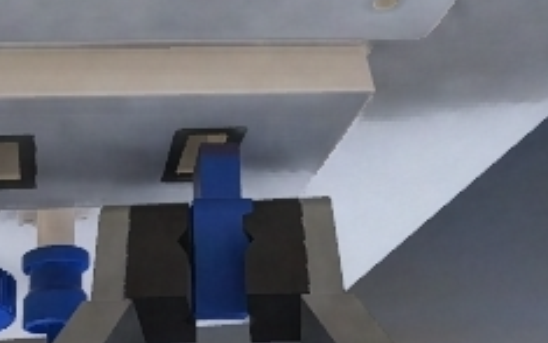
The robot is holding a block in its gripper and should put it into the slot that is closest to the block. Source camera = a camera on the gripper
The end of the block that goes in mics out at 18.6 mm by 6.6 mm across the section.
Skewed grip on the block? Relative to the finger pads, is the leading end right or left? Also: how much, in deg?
0°
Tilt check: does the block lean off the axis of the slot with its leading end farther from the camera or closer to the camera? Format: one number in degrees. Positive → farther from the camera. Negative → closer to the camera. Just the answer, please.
-5
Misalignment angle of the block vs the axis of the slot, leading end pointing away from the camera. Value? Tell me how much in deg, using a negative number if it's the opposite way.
-5
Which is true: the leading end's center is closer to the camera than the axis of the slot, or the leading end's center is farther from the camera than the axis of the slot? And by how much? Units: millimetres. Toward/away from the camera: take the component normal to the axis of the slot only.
2.1 mm closer
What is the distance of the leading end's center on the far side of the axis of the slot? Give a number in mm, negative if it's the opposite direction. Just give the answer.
-2.1
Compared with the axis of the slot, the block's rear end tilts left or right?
left
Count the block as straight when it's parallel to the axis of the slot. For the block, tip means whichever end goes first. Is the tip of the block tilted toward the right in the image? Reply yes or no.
yes
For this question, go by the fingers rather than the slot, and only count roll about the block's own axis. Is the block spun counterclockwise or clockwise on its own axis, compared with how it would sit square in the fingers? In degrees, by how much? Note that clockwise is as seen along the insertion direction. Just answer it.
9° clockwise
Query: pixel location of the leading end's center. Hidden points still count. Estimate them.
(214, 159)
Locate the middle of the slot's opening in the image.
(201, 157)
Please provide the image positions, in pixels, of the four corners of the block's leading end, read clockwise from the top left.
(200, 142), (239, 142), (227, 173), (192, 173)
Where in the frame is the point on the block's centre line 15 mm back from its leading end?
(217, 246)
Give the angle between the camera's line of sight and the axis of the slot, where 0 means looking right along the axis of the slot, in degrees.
68
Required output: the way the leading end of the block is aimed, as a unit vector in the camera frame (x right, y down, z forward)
[-0.02, -0.87, 0.49]
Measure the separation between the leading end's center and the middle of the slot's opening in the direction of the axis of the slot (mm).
1.6
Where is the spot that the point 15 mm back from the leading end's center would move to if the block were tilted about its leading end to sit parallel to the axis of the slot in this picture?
(224, 244)
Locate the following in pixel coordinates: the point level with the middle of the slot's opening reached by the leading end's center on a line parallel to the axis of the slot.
(213, 151)
